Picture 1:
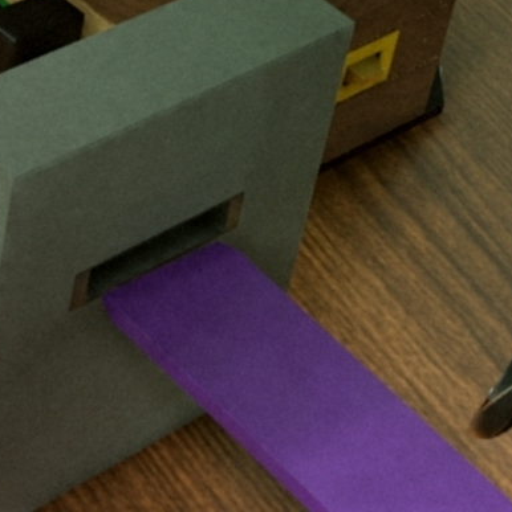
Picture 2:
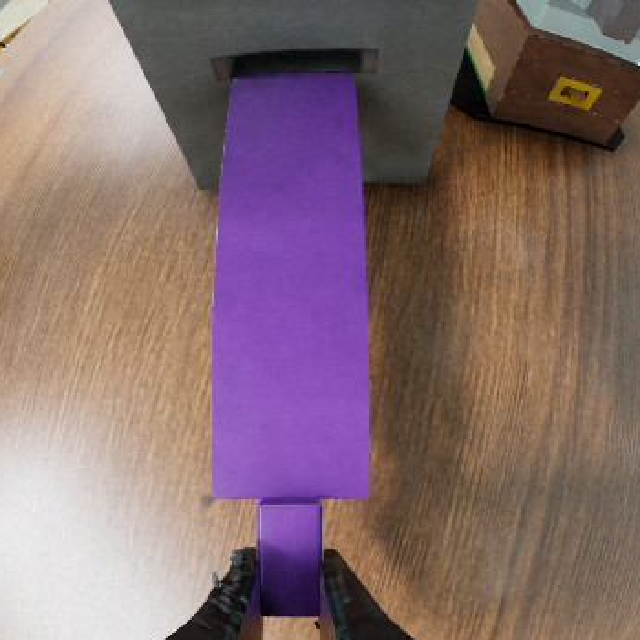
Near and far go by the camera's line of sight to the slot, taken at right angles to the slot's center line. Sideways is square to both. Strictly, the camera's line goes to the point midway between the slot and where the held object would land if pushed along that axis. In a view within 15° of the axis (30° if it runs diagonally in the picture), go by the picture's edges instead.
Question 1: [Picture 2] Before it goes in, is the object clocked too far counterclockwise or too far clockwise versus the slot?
clockwise
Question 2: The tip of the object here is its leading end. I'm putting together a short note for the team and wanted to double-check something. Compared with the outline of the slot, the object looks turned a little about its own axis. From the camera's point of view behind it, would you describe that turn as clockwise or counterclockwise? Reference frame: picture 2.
Clockwise
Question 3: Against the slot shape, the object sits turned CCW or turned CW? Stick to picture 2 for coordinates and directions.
CW
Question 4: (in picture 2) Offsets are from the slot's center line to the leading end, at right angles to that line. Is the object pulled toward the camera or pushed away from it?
pushed
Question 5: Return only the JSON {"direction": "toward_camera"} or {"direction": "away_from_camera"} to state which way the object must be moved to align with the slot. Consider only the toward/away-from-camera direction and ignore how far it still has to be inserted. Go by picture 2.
{"direction": "toward_camera"}
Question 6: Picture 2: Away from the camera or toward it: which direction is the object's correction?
Toward the camera.
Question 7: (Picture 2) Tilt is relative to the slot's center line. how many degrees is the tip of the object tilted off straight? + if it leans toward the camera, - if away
+5.0°
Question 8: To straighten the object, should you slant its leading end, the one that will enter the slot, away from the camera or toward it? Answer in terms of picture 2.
away
